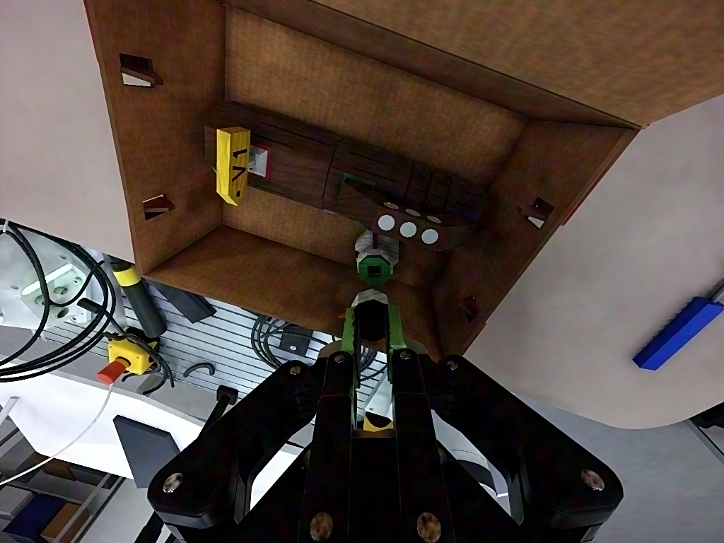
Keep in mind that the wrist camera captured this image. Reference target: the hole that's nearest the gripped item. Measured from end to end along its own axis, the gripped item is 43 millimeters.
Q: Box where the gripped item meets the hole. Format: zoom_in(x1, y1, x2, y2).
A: zoom_in(340, 230, 440, 330)
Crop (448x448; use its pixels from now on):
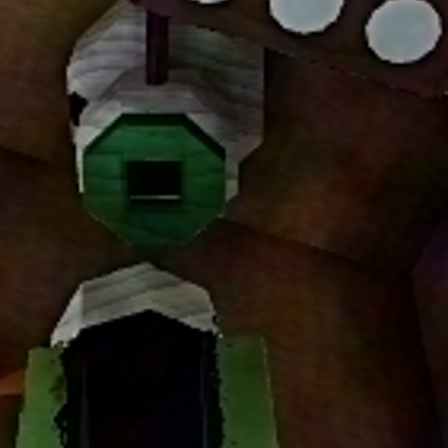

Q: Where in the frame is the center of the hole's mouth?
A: (153, 186)

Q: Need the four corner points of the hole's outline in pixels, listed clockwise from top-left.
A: (122, 160), (182, 161), (183, 211), (125, 210)

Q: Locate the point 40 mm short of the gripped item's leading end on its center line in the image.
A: (145, 434)

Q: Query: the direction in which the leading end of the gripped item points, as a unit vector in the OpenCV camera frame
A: [-0.01, -0.44, 0.90]

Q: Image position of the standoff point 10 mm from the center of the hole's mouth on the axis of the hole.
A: (148, 216)

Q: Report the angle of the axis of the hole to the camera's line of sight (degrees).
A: 32 degrees

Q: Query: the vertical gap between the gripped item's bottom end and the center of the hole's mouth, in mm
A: 21 mm

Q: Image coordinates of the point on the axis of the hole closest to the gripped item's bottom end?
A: (143, 253)

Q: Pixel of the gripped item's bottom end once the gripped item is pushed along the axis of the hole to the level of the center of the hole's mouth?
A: (145, 211)

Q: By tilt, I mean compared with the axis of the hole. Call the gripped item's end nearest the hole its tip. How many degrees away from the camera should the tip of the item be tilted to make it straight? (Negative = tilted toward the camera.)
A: -6°

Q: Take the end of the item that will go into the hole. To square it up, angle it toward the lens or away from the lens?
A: Toward the lens

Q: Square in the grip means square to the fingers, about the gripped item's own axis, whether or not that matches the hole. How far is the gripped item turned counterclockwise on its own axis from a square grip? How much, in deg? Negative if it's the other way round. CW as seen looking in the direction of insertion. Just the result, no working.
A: 16

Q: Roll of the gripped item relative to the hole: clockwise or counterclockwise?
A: counterclockwise

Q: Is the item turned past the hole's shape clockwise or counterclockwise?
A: counterclockwise

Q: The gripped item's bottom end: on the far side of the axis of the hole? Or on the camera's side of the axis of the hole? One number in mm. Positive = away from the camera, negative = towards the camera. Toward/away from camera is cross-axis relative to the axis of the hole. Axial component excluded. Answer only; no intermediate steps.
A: 6

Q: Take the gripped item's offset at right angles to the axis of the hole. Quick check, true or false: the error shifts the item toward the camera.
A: False

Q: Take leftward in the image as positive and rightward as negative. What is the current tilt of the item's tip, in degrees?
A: 6°

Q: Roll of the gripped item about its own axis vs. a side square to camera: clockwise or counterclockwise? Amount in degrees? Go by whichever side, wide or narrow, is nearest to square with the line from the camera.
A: counterclockwise, 15 degrees
